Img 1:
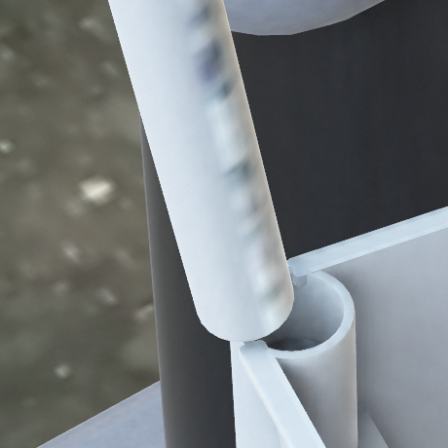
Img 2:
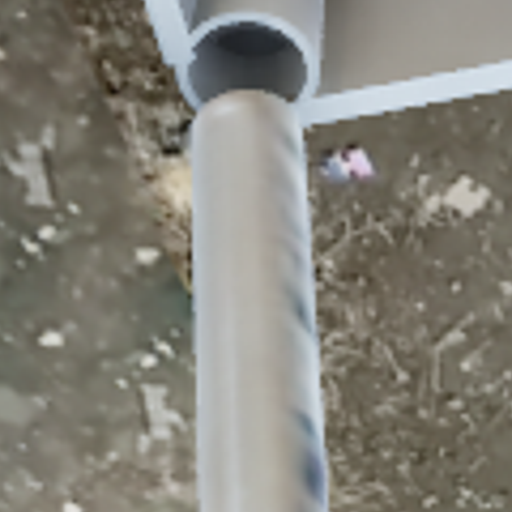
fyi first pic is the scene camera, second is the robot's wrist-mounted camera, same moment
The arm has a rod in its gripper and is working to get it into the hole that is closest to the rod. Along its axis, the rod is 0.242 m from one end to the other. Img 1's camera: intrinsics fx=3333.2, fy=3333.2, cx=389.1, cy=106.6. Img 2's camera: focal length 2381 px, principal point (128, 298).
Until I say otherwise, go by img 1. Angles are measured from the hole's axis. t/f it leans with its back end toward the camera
true

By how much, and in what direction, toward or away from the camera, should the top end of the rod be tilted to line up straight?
6° away from the camera

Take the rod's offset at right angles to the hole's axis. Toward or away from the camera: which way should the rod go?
Away from the camera

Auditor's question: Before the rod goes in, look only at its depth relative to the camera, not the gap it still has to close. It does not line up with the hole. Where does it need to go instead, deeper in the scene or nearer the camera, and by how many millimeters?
Deeper in the scene, 1 mm

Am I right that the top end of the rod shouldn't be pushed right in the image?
No

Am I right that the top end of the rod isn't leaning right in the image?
Yes
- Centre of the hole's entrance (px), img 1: (291, 311)
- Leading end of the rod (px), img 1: (245, 302)
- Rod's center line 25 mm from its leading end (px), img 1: (217, 197)
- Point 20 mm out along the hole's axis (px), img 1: (288, 216)
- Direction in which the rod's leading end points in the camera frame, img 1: [0.12, 0.63, 0.77]
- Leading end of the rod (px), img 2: (246, 129)
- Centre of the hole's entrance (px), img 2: (247, 72)
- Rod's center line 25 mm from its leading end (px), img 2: (253, 272)
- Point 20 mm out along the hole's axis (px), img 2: (237, 166)
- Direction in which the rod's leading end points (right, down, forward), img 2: [0.00, -0.74, 0.68]
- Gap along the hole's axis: 3 mm
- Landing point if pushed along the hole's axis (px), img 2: (247, 114)
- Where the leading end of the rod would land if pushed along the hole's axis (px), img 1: (246, 317)
